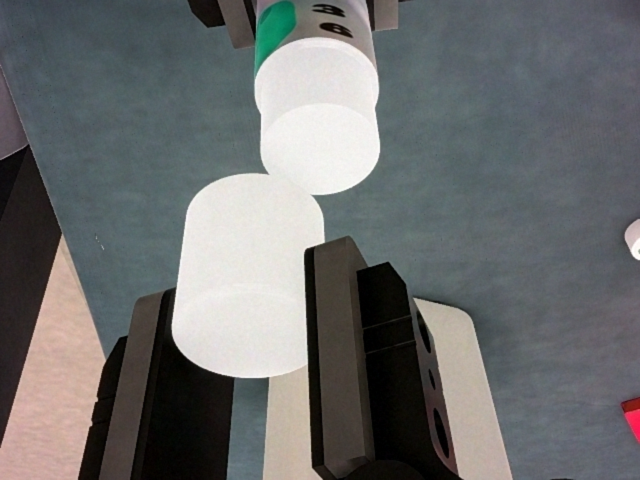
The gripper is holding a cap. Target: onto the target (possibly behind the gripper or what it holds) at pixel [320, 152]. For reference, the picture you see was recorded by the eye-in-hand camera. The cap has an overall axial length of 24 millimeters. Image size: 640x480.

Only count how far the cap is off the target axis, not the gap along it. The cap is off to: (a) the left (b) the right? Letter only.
a

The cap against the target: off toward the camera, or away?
away

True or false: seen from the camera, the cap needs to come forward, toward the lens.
True

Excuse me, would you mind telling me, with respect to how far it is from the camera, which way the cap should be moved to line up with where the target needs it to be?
Nearer the camera
